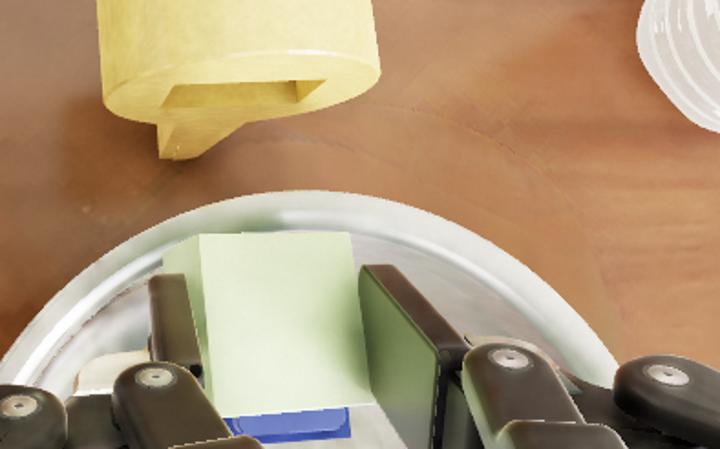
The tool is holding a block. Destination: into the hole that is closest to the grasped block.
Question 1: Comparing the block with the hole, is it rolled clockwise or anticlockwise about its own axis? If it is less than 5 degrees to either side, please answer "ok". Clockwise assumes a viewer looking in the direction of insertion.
clockwise
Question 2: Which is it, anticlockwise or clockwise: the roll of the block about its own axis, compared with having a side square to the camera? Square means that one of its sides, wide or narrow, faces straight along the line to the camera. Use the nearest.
clockwise
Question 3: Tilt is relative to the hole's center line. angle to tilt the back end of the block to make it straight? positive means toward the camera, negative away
-4.3°
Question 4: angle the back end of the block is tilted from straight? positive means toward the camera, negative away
+4.3°
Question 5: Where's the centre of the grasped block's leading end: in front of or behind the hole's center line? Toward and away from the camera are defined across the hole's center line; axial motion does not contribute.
in front
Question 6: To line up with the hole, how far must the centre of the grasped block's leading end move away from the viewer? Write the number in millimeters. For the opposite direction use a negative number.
12.7
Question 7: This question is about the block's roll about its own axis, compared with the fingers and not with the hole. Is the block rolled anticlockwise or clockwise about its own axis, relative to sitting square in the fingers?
clockwise
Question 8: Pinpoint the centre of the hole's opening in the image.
(240, 94)
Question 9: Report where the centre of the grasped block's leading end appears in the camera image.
(254, 241)
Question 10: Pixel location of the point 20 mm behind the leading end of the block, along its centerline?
(265, 346)
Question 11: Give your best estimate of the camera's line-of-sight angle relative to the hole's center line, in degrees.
76.1
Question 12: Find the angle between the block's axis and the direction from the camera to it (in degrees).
81.3
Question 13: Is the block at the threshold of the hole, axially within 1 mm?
no
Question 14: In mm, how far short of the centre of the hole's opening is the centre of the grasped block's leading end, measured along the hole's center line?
32.8 mm
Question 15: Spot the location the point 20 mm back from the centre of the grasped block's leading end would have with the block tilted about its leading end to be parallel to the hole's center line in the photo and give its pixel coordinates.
(264, 346)
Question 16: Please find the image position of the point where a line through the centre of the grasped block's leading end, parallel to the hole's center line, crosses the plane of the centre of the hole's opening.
(237, 79)
